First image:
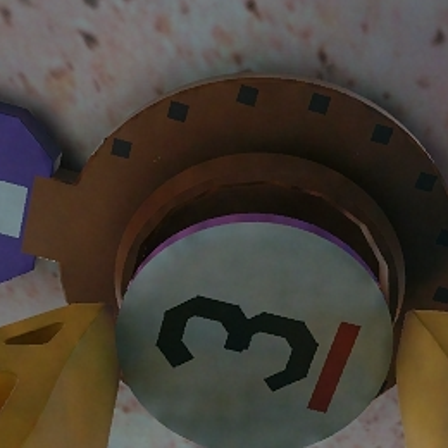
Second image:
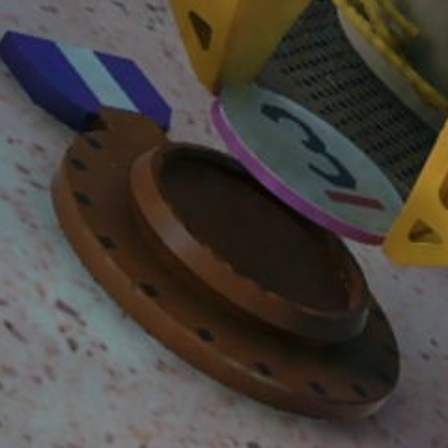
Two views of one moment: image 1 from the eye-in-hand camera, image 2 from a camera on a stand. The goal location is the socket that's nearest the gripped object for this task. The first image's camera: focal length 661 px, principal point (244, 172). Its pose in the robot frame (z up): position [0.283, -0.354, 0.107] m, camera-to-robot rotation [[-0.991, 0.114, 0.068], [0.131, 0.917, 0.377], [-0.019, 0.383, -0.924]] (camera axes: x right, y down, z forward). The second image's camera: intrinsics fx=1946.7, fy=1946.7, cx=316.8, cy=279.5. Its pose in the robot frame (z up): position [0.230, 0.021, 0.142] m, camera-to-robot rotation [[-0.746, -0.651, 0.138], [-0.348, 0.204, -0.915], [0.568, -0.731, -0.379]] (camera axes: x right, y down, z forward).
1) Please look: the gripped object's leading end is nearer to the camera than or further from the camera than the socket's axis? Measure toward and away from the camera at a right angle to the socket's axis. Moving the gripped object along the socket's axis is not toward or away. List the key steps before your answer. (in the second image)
The second image: leading end at (304, 171), socket at (262, 228)
The first image: leading end at (253, 334), socket at (259, 299)
Let g be the gap along the axis, d the offset away from the second image's camera, and s the offset to the right in the second image
s ≈ -0.1 mm
In the second image it looks 12.5 mm out along the axis: 0.93 g + 0.38 d = 12.5
In the first image it looks 5.1 mm out along the axis: 0.55 g - 0.79 d - 0.26 s = 5.1
Solving: g = 12.5 mm, d = 2.3 mm
Final answer: Further

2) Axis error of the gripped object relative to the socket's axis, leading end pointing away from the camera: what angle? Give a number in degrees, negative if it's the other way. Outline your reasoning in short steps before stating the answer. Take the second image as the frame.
If it were straight, the gripped object would be seen about 70° from end-on
It's seen about 71° from end-on
Its rear end leans 71 - 70 = 1° further from the camera, so its leading end points nearer to the camera
Final answer: -1

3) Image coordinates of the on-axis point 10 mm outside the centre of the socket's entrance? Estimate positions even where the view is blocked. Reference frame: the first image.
(259, 335)

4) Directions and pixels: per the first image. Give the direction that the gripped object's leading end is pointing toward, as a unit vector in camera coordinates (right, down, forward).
[0.02, -0.37, 0.93]

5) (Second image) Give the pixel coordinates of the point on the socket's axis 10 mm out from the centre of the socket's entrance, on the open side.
(294, 185)

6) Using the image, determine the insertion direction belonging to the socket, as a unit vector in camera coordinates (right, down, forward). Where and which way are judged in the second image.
[-0.57, 0.73, 0.38]

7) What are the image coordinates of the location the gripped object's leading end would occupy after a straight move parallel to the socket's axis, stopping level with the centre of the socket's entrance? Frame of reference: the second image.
(264, 224)

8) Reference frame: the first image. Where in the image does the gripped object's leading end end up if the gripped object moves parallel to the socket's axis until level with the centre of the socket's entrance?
(254, 288)

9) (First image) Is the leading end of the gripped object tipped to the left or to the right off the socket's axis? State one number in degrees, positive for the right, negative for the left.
0
